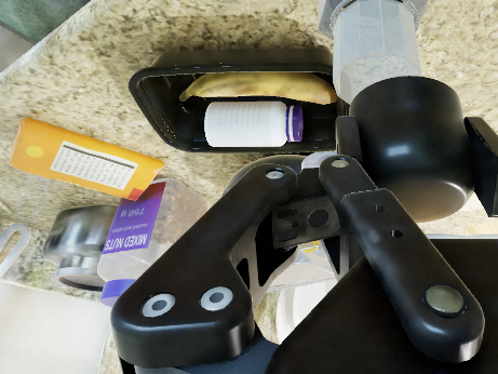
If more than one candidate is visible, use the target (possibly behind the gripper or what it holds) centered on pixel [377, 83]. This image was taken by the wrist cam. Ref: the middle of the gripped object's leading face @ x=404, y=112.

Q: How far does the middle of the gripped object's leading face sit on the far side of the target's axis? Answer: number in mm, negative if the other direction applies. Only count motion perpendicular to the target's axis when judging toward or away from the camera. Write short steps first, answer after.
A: Leading end at x=404, y=112, target at x=377, y=83
Gap along the axis ≈ 18.9 mm
Pushed straight on, it lands at x=400, y=78
Its miss has a component of 3.1 px closer to the camera
Scale that way ≈ 1.43 px/mm
Offset = 3.1 / 1.43 = 2.2 mm
Answer: -2.2
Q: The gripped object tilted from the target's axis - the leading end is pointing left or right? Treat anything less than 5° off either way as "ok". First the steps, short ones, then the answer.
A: Leading end at x=404, y=112
30 mm back along its center line: x=410, y=176
If it were straight, that would be at x=411, y=176
The difference has a component of 0.8 px left
At about 2.7 px/mm, that's 0.8 / 2.7 = 0.3 mm
Its back end leans asin(0.3 / 30) = 1° that way, so its leading end points right
Answer: ok
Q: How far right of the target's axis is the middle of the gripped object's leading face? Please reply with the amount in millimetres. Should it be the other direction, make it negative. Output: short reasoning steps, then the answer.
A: Leading end at x=404, y=112, target at x=377, y=83
Gap along the axis ≈ 18.9 mm
Pushed straight on, it lands at x=400, y=78
Its miss has a component of 23.0 px right
Scale that way ≈ 2.24 px/mm
Offset = 23.0 / 2.24 = 10.3 mm
Answer: +10.3
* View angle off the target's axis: 50°
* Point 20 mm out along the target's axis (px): x=380, y=119
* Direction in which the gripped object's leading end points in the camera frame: [0.04, -0.79, 0.61]
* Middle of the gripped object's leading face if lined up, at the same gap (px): x=379, y=117
